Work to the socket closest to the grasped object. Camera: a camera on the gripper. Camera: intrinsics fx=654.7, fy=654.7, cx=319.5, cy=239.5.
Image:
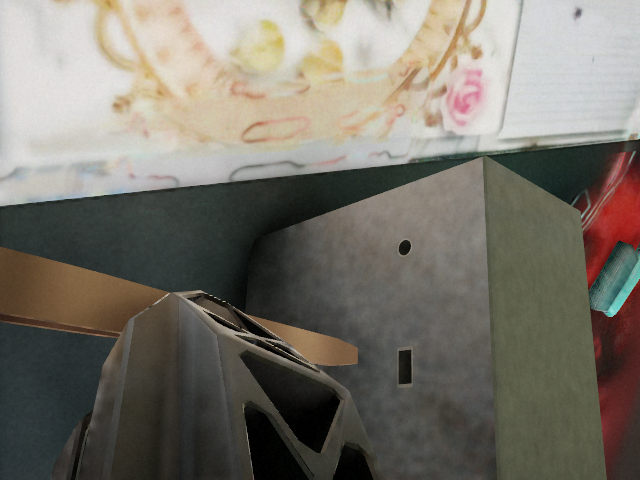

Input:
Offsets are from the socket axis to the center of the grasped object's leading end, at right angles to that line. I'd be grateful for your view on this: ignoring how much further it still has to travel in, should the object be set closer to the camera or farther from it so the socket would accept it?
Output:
closer
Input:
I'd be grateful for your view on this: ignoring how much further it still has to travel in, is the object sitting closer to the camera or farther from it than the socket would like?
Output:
farther
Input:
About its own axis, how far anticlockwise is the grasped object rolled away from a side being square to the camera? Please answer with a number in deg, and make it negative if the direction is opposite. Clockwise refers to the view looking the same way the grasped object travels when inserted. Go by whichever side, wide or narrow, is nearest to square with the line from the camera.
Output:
15
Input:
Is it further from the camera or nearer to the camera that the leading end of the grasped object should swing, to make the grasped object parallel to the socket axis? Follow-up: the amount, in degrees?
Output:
1° further
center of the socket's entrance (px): (404, 366)
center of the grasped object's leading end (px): (353, 356)
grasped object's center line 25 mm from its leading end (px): (255, 336)
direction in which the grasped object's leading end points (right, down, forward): [0.75, 0.25, 0.62]
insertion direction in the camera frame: [0.73, 0.26, 0.63]
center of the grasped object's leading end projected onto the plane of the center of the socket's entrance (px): (395, 364)
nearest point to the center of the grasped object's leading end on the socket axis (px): (363, 358)
